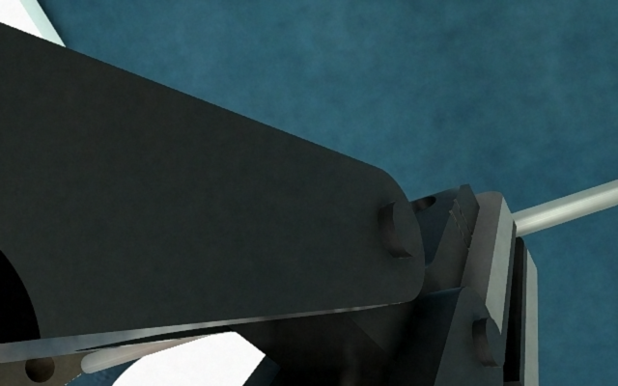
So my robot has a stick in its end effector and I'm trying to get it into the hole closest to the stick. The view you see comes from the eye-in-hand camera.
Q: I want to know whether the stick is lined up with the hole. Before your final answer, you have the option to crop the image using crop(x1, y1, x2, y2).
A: crop(0, 186, 200, 386)
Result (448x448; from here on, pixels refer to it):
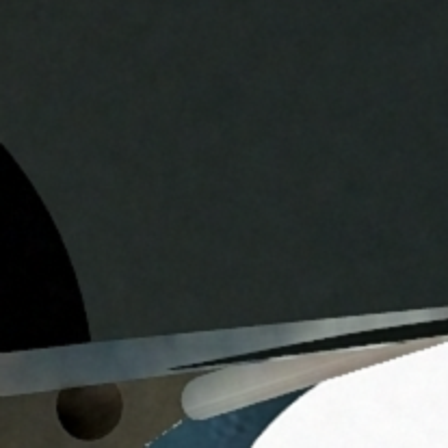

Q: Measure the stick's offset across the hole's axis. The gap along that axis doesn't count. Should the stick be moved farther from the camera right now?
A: No

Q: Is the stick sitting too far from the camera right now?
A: Yes

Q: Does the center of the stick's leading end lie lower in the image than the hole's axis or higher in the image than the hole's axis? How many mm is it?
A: Lower, 6.3 mm

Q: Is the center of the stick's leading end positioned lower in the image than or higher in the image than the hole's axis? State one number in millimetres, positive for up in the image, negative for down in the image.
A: -6.3

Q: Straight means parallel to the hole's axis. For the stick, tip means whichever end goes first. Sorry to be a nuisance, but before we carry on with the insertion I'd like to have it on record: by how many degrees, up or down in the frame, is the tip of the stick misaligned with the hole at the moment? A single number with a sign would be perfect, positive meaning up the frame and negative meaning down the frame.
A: +6°

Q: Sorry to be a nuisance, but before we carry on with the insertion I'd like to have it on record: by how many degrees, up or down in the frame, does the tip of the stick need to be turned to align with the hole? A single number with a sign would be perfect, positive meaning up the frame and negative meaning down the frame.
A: -6°

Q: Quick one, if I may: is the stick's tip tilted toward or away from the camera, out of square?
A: Away
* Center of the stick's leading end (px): (197, 399)
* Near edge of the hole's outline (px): (58, 421)
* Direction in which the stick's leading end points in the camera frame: [-0.84, 0.37, 0.41]
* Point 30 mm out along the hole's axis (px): (235, 328)
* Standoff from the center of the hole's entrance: 14.1 mm
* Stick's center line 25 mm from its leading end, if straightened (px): (323, 334)
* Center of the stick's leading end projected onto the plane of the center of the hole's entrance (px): (131, 433)
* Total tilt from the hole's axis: 9°
